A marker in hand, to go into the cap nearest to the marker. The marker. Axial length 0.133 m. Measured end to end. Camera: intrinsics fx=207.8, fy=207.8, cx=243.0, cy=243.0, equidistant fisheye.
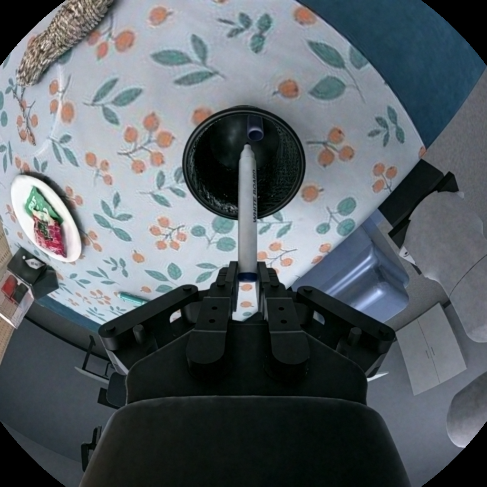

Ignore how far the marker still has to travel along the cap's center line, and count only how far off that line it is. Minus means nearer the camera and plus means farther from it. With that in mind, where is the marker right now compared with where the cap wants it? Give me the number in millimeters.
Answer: +3.8 mm
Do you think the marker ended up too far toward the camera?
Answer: No
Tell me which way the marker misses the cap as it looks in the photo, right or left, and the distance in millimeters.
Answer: Left, 8.2 millimeters
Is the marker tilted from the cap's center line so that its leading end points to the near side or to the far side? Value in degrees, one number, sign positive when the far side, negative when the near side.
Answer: 1
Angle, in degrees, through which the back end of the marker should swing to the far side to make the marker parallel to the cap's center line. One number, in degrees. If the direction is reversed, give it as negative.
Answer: 1
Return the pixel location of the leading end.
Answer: [247, 142]
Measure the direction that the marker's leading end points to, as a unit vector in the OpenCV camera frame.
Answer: [0.01, -0.95, 0.31]
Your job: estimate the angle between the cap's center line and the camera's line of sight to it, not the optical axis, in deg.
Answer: 44°
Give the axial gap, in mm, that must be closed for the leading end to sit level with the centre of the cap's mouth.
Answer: 6.0 mm
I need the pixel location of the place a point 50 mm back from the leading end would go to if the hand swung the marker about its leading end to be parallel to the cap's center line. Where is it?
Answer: [247, 183]
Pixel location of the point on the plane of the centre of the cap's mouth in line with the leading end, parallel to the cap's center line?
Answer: [247, 138]
